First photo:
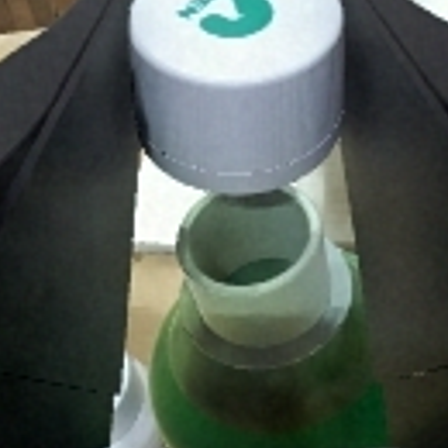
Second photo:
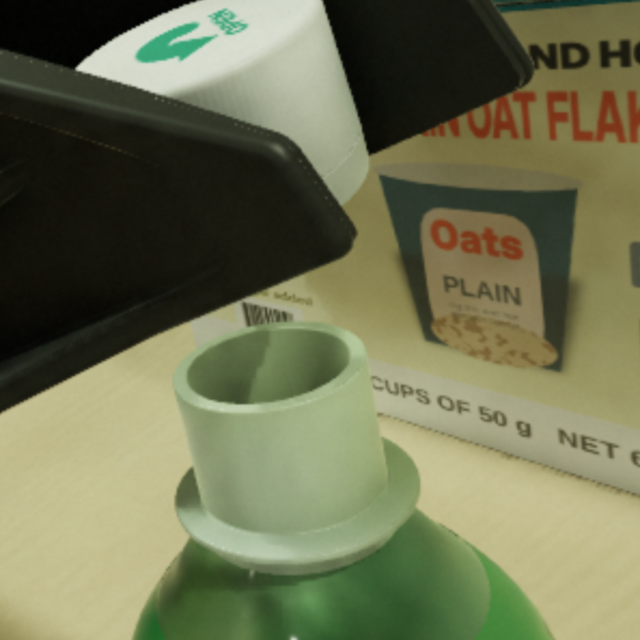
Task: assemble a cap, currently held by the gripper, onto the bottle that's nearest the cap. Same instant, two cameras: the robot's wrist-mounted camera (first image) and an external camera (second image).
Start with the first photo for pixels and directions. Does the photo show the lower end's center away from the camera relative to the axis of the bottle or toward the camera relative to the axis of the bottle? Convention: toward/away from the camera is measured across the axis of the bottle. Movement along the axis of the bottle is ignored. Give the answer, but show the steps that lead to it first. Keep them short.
The first photo: lower end at (238, 117), bottle at (247, 233)
The second photo: lower end at (233, 196), bottle at (265, 362)
Let g be the gap along the axis, d the offset away from the first photo's camera, and s the offset to the right in the first photo
s ≈ 3.6 mm
In the first photo it looks 17.3 mm out along the axis: 0.59 g + 0.81 d - 0.02 s = 17.3
In the second photo it looks 20.5 mm out along the axis: 0.89 g - 0.25 d - 0.38 s = 20.5
Solving: g = 25.4 mm, d = 2.9 mm
=> away

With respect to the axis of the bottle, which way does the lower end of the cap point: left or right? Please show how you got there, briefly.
Lower end at (238, 117)
20 mm back along its center line: (235, 13)
If it were straight, that would be at (212, 17)
The difference has a component of 23.0 px right
At about 7.37 px/mm, that's 23.0 / 7.37 = 3.1 mm
Its tail end leans asin(3.1 / 20) = 9° that way, so its lower end points left
=> left

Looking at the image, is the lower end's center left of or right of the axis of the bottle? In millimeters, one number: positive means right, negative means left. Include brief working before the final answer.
Lower end at (238, 117), bottle at (247, 233)
Gap along the axis ≈ 25.4 mm
Pushed straight on, it lands at (264, 215)
Its miss has a component of 20.9 px right
Scale that way ≈ 5.85 px/mm
Offset = 20.9 / 5.85 = 3.6 mm
=> 3.6

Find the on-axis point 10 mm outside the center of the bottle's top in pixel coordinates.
(237, 199)

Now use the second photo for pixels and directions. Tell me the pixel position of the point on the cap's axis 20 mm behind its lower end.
(185, 44)

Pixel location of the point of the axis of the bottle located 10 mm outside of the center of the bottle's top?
(251, 296)

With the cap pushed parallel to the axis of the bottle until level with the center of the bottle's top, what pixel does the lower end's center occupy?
(271, 377)
